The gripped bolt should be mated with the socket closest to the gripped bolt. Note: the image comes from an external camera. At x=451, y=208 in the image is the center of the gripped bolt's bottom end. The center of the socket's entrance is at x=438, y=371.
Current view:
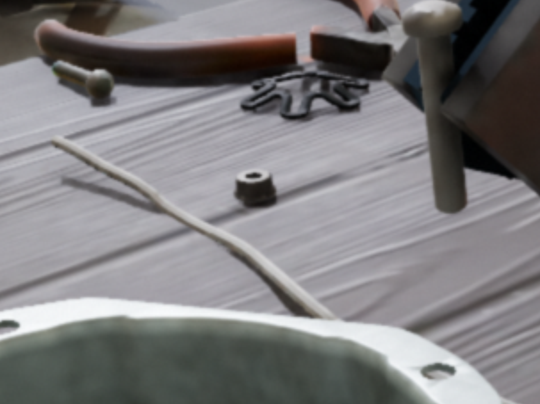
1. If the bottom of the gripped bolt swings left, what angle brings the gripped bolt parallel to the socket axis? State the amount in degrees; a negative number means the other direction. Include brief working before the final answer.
Bottom at x=451, y=208
20 mm back along its center line: x=436, y=63
If it were straight, that would be at x=447, y=59
The difference has a component of 11.5 px left
At about 8.17 px/mm, that's 11.5 / 8.17 = 1.4 mm
Its top leans asin(1.4 / 20) = 4° that way, so its bottom points right
Answer: 4

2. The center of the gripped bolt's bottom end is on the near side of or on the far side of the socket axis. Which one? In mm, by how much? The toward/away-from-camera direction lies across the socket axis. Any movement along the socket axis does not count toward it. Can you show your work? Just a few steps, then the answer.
Bottom at x=451, y=208, socket at x=438, y=371
Gap along the axis ≈ 20.8 mm
Pushed straight in, it lands at x=455, y=351
Its miss has a component of 19.9 px to the far side
Scale that way ≈ 3.53 px/mm
Offset = 19.9 / 3.53 = 5.6 mm
Answer: Far side, 5.6 mm

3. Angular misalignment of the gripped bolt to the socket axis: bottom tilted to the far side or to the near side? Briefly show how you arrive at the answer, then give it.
Bottom at x=451, y=208
20 mm back along its center line: x=436, y=63
If it were straight, that would be at x=447, y=59
The difference has a component of 3.4 px to the near side
At about 2.54 px/mm, that's 3.4 / 2.54 = 1.3 mm
Its top leans asin(1.3 / 20) = 4° that way, so its bottom points to the far side
Answer: Far side
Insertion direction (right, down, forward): [0.07, 0.88, 0.48]
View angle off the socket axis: 61 degrees
